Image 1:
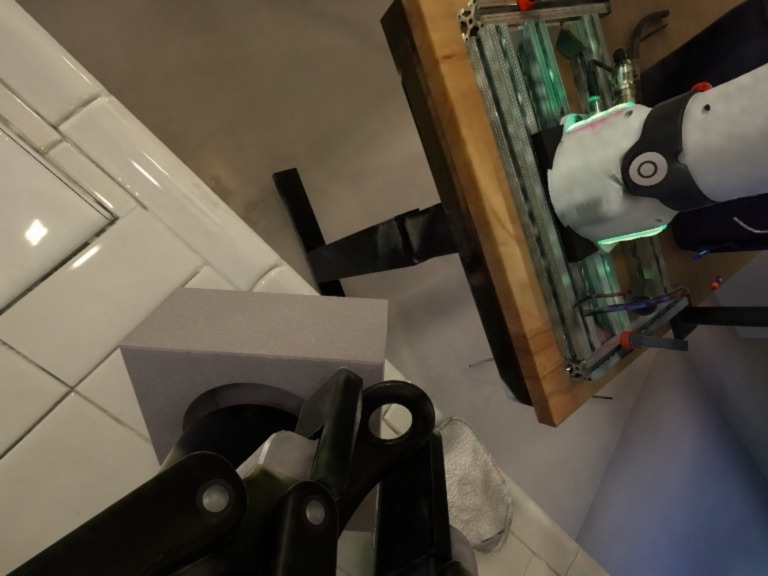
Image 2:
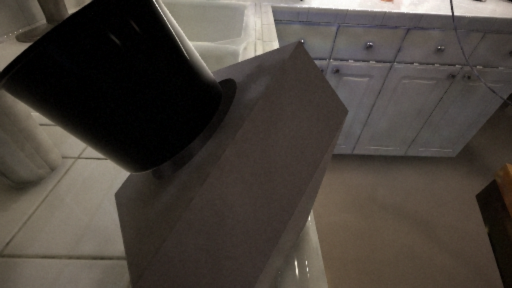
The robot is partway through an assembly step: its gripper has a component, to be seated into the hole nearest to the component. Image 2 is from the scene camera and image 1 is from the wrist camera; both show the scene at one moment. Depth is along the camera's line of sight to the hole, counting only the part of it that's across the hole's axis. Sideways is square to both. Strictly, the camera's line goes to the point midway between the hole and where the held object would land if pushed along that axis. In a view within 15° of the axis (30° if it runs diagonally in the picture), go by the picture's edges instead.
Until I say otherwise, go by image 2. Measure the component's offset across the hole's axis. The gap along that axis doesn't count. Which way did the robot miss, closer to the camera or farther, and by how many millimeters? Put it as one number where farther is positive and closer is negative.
+0.8 mm

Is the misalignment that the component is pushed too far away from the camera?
Yes

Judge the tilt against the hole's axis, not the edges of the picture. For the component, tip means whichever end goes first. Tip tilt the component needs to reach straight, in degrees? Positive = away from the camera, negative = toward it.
-5°

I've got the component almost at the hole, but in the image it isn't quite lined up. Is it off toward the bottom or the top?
bottom

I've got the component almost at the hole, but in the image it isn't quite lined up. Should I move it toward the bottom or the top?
top

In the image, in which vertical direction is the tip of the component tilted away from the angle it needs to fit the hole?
Down
